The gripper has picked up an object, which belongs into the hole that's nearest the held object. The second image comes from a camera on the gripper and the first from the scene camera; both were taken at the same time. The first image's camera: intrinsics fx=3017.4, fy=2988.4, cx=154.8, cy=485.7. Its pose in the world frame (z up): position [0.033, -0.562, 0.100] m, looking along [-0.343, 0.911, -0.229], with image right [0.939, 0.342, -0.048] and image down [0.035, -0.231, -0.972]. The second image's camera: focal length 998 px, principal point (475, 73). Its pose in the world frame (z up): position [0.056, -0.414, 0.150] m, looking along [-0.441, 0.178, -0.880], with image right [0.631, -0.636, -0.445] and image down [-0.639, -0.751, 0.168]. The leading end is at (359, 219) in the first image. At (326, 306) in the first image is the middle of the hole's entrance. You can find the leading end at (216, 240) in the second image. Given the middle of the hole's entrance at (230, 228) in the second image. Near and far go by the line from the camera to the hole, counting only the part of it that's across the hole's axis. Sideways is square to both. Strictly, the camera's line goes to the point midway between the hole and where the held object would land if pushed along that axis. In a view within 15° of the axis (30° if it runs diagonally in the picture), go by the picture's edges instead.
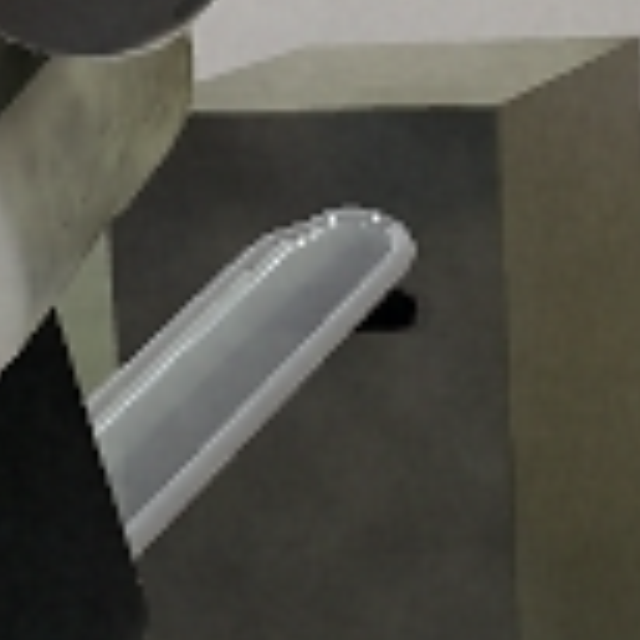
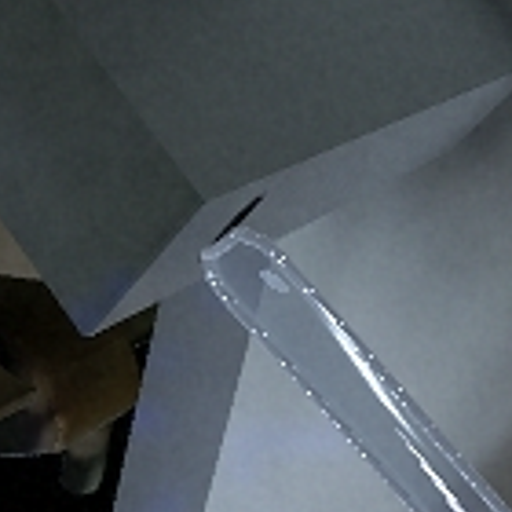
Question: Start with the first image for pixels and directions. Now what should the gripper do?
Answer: Swing the object's tail end 10° toward the top of the picture and 17° to the near side, pivoting on its leading end. Move the object 4 mm toward the bottom of the picture and 5 mm to the far side. Then push it straight in.
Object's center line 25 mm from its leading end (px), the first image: (163, 419)
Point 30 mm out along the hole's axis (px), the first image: (157, 408)
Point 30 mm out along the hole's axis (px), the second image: (401, 452)
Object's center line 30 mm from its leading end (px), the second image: (401, 446)
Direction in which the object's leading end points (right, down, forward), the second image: [-0.62, -0.77, -0.16]
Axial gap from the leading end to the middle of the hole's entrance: 1 mm
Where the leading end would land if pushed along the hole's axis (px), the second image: (208, 229)
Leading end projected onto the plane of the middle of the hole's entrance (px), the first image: (366, 216)
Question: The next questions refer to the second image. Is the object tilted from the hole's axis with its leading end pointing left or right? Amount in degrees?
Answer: Left, 4°
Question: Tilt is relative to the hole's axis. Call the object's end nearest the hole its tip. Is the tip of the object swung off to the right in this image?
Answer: No.
